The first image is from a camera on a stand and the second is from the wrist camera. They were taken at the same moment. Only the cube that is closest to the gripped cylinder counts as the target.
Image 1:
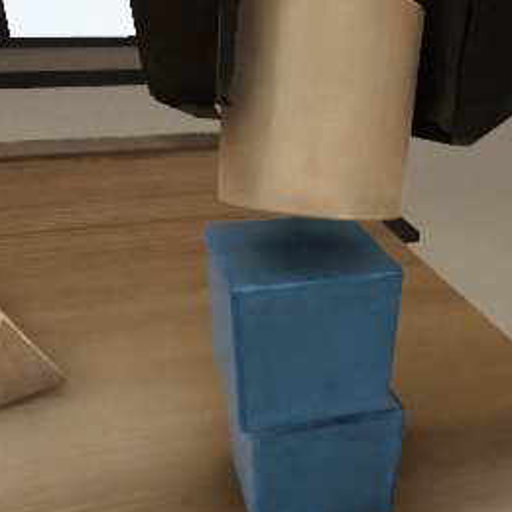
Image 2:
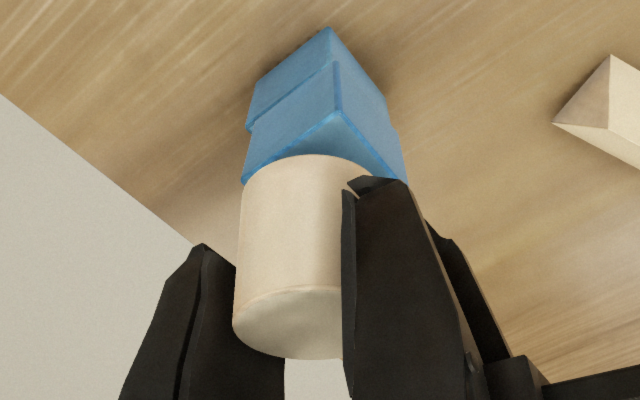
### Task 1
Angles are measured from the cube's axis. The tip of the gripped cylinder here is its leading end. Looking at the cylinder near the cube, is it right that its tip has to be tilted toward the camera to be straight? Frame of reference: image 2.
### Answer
No
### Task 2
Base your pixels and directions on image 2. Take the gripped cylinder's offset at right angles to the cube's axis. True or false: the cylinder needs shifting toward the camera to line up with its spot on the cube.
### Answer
False
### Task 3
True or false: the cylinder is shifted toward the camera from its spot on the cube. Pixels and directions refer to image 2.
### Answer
True
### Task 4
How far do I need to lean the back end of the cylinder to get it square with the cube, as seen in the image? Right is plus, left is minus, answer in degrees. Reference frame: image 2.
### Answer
-3°
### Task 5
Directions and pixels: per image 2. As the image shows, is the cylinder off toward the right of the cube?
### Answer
No
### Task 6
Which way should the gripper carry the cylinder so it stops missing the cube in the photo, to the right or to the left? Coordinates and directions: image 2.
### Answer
It should carry it to the right.
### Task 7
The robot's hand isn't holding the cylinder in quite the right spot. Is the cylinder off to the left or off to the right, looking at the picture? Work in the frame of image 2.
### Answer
It's off to the left.
